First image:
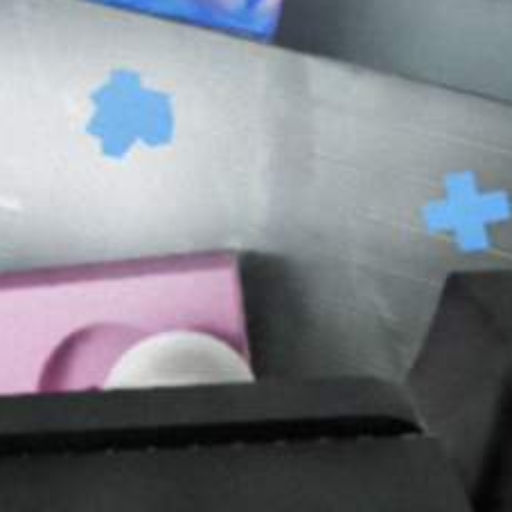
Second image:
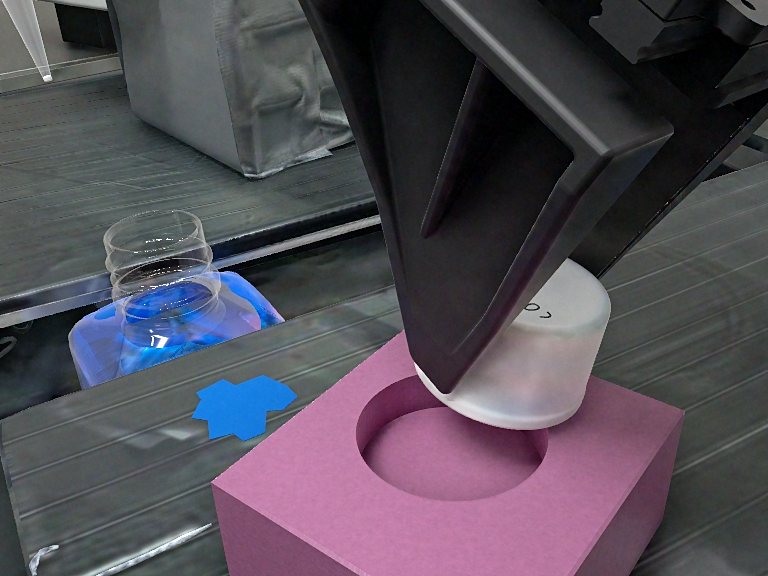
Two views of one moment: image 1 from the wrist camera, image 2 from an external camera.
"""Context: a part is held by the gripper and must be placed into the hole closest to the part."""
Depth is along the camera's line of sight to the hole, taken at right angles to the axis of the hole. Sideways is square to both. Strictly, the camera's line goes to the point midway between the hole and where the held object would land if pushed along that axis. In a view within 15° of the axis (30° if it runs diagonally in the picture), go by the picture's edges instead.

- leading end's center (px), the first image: [180, 406]
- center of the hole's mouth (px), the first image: [113, 402]
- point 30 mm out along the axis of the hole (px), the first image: [84, 455]
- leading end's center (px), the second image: [497, 371]
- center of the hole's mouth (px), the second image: [451, 429]
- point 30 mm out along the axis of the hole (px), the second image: [452, 318]
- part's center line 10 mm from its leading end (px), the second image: [508, 337]
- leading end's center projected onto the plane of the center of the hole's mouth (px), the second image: [497, 387]
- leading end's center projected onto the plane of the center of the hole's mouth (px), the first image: [182, 399]
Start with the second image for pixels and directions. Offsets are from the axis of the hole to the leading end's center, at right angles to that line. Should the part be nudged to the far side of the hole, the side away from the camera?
No
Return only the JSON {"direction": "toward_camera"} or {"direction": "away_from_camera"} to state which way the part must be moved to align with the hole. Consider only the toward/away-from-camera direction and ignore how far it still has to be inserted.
{"direction": "toward_camera"}
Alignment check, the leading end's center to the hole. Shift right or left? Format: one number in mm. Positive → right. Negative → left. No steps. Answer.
-10.2
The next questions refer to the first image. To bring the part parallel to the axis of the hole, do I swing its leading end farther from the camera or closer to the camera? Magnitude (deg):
5° farther
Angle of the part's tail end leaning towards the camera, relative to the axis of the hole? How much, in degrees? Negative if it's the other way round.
-5
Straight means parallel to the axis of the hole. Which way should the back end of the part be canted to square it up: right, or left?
It should be canted left.
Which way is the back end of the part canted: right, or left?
It's canted right.
